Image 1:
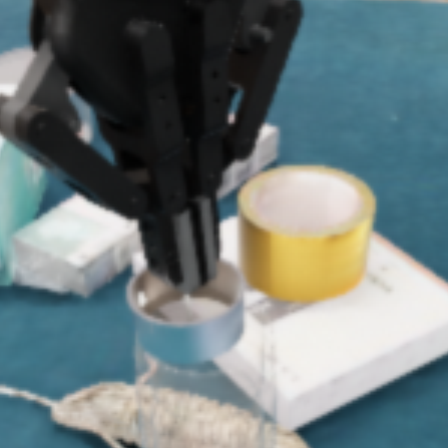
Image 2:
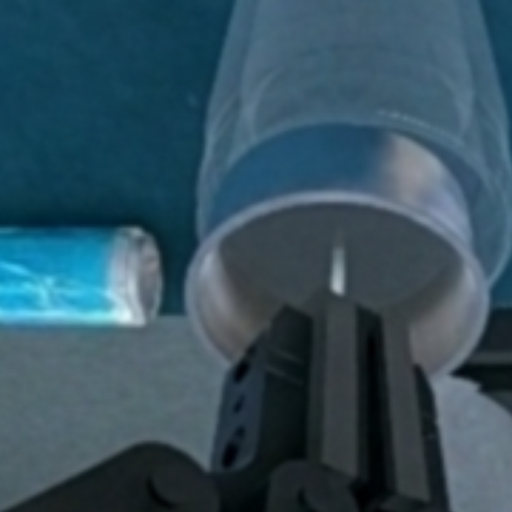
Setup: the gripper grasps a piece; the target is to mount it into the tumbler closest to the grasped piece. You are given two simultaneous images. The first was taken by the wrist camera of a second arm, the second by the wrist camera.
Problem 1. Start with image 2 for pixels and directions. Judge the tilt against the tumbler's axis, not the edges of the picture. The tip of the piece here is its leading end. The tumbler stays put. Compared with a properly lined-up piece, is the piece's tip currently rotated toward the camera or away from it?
The tip is rotated 3° away from the camera.
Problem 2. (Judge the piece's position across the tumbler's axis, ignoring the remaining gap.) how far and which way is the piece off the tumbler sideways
3.2 mm left
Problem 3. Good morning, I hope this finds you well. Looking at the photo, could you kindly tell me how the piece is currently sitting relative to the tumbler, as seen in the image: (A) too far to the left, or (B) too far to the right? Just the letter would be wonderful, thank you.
A
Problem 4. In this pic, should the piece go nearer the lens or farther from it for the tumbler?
Farther
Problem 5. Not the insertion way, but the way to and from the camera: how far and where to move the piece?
5.3 mm farther from the camera
